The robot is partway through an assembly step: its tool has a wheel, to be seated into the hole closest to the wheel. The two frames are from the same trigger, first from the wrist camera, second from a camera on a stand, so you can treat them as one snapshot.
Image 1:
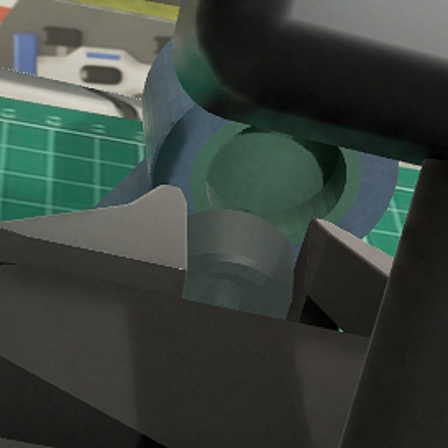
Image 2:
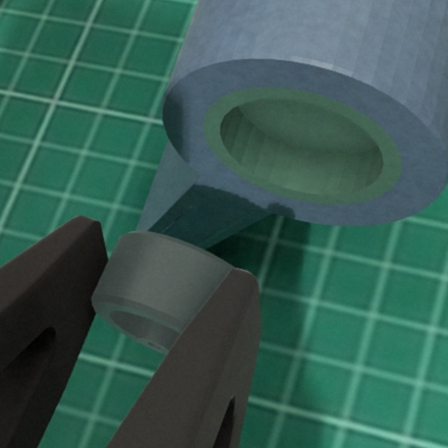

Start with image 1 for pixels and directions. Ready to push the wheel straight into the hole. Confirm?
No. Tilt the wheel's tail end 10.6° right and 4.3° toward the camera, pivoting on its leading end. Shift the wheel 10.4 mm right and 2.8 mm away from the camera. Then guide it straight in.
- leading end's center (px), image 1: [226, 256]
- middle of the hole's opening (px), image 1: [277, 180]
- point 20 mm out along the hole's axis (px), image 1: [294, 253]
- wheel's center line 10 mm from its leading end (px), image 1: [221, 303]
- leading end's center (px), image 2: [189, 265]
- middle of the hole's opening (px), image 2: [300, 148]
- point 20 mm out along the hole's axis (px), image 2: [265, 268]
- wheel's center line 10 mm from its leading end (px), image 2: [161, 329]
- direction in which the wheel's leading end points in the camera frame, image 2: [0.41, -0.85, 0.32]
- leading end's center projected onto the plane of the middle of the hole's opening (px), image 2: [229, 142]
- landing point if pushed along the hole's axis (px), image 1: [212, 179]
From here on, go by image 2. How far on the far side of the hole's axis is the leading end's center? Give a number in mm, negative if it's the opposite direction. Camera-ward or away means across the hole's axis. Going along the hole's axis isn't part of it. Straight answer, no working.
+4.1
